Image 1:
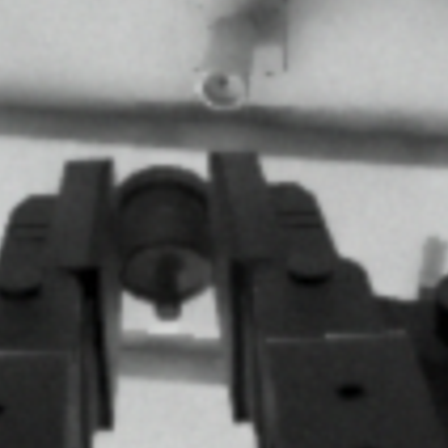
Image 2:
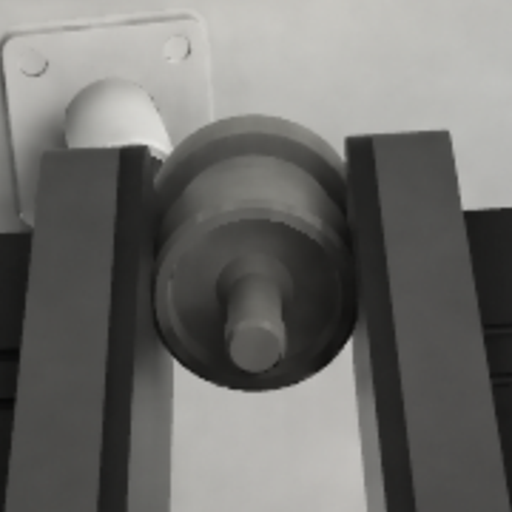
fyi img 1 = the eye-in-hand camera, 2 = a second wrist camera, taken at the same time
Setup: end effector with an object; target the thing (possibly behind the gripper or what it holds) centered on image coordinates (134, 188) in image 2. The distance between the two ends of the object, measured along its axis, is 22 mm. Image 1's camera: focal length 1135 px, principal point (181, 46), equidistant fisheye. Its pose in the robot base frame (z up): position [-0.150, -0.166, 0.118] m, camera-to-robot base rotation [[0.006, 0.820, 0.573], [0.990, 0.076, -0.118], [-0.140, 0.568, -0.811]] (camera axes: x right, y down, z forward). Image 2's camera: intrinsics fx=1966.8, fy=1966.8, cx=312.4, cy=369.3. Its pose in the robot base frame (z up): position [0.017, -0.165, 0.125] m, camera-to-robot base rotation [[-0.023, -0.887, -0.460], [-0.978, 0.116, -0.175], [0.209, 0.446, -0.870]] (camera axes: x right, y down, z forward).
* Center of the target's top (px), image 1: (222, 90)
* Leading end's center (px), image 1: (163, 200)
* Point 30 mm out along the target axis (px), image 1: (197, 223)
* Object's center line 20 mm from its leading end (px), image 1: (167, 302)
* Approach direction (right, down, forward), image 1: [0.14, -0.57, 0.81]
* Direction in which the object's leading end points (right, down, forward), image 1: [-0.04, -0.58, 0.81]
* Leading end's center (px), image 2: (254, 211)
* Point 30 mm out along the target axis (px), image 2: (192, 351)
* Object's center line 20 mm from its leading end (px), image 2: (255, 334)
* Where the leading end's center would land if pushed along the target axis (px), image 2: (208, 116)
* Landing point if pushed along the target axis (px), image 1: (182, 115)
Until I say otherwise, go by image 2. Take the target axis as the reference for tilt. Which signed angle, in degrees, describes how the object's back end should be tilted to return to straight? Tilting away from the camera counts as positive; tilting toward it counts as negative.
+3.9°
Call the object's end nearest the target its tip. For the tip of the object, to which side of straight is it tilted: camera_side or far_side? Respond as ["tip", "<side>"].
["tip", "far_side"]
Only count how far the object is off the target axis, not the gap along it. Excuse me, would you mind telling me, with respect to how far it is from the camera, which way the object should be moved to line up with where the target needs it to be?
Farther from the camera
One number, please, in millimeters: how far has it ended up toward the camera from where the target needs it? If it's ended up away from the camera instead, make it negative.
+3.3 mm
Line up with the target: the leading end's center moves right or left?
Left
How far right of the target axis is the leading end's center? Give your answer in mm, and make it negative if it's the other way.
7.6
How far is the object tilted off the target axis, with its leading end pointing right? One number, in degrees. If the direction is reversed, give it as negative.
9.7
